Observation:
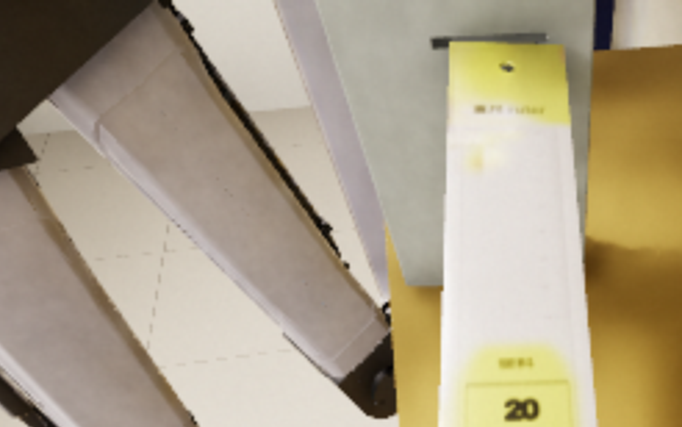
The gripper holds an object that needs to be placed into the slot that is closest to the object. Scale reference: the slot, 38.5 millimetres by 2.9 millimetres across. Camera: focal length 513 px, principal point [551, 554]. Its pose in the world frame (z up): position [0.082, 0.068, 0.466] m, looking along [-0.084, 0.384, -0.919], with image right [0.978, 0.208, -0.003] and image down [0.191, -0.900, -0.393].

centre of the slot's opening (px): [488, 40]
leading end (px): [507, 45]
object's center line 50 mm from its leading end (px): [510, 148]
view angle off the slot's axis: 22°
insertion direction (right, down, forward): [-0.05, -0.92, 0.39]
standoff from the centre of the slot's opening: 2.7 mm
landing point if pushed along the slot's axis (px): [506, 40]
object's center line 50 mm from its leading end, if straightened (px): [509, 136]
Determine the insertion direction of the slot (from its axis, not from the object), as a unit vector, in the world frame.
[-0.26, 0.97, 0.00]
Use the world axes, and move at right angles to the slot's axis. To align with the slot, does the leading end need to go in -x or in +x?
-x
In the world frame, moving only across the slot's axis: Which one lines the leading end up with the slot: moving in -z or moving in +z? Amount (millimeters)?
+z, 0.3 mm
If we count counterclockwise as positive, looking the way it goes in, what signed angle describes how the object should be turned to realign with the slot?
3°
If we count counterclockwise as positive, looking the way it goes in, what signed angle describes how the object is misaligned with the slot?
-3°
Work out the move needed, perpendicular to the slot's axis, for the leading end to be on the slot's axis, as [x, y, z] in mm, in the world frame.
[-5.7, -1.5, 0.3]
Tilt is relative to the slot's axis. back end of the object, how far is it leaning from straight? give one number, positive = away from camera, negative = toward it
+4°
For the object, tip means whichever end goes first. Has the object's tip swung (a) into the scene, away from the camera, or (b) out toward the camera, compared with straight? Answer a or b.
b
